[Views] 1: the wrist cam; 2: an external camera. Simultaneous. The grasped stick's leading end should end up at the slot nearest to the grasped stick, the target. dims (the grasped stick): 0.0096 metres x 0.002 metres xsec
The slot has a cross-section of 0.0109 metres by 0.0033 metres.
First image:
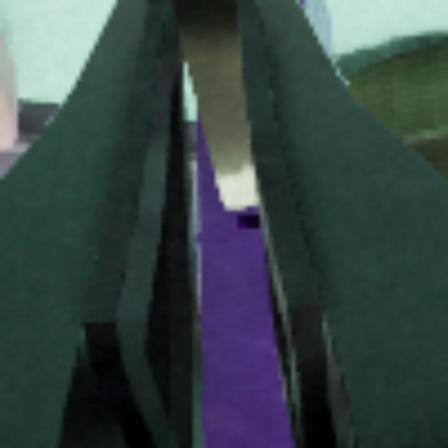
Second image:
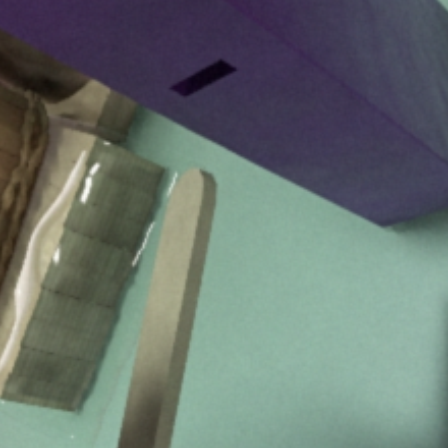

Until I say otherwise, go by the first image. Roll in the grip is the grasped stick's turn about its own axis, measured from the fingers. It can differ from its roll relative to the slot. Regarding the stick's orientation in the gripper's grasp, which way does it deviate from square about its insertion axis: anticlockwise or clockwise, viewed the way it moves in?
Anticlockwise
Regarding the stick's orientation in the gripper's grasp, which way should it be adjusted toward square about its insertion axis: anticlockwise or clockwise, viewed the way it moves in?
Clockwise
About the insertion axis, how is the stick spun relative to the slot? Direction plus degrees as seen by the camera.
CCW 13°
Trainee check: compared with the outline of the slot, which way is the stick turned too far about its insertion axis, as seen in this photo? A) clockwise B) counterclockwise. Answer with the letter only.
B
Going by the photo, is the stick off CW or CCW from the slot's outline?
It's off 13° CCW.
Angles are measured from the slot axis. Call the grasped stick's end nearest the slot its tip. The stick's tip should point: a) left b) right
b
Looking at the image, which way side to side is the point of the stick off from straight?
Left
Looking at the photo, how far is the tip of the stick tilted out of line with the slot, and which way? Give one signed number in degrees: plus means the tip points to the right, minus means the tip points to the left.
-9°
